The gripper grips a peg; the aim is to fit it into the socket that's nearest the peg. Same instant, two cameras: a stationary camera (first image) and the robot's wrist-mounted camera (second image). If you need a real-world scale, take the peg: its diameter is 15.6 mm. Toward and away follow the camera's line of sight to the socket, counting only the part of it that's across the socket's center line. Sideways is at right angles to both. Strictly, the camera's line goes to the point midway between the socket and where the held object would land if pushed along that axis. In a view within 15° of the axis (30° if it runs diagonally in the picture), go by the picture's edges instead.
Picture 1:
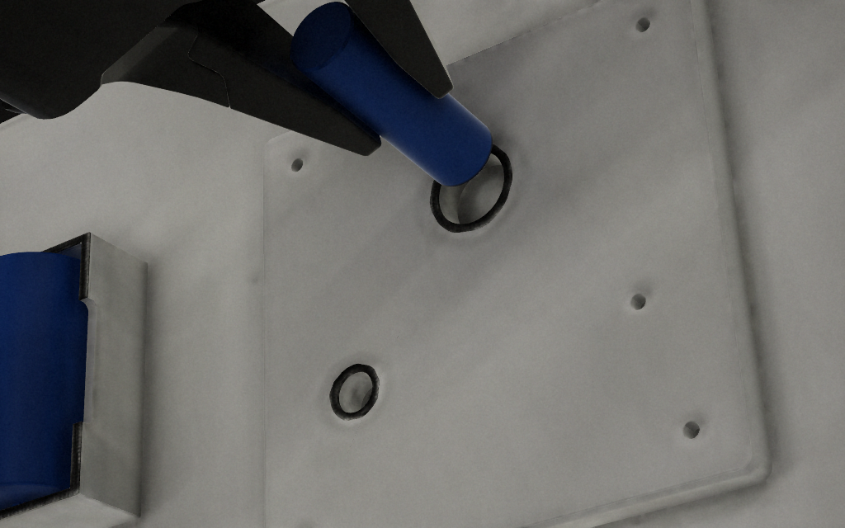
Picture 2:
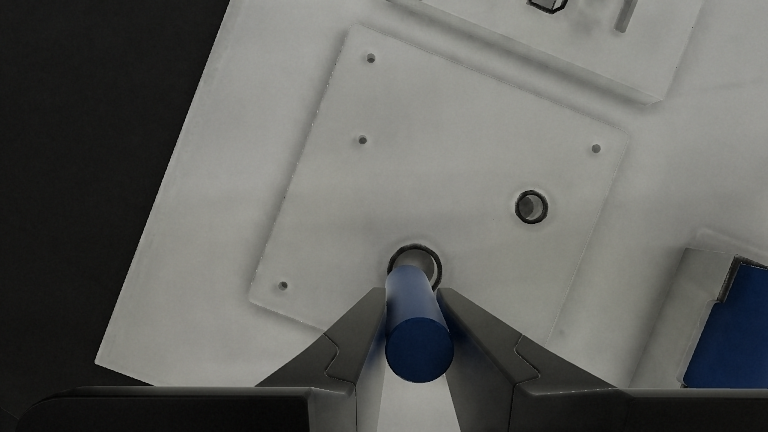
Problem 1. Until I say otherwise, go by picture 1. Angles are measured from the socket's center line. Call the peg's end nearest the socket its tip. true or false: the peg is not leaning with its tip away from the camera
true
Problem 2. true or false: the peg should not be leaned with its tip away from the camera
false
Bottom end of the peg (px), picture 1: (462, 154)
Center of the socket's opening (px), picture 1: (470, 186)
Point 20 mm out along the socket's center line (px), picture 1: (416, 148)
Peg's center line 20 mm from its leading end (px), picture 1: (407, 108)
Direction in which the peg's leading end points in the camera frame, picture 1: [0.57, 0.43, 0.70]
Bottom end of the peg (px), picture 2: (407, 285)
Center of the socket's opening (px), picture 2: (415, 271)
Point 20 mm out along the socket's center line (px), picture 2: (421, 283)
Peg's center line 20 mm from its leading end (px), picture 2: (410, 305)
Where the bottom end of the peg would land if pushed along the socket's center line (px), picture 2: (405, 282)
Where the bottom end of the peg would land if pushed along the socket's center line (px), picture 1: (475, 164)
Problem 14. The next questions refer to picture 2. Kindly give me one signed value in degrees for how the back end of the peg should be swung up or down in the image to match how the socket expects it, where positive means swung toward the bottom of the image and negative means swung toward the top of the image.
-4°
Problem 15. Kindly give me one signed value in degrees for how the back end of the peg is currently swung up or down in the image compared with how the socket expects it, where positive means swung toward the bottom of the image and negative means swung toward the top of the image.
+4°
